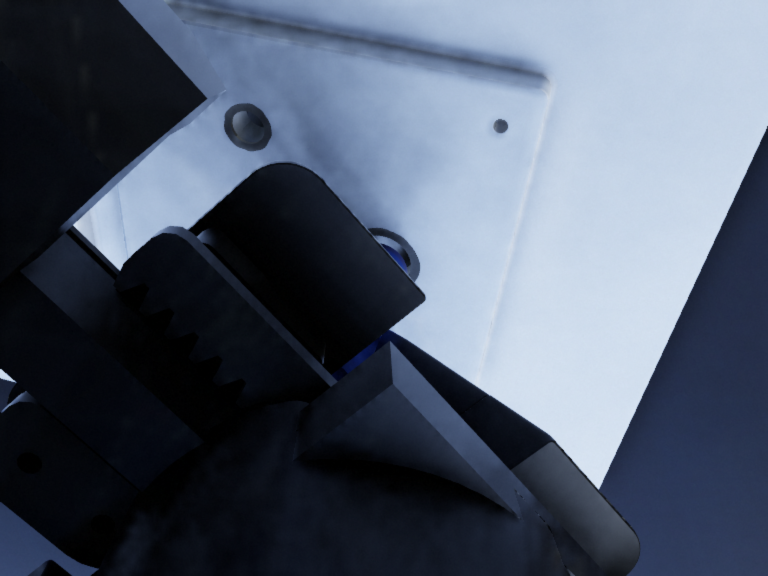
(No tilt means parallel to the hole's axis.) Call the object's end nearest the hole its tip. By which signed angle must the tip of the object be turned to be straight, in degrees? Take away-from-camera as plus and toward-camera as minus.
-3°
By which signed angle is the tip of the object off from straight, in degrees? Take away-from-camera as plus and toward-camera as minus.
+3°
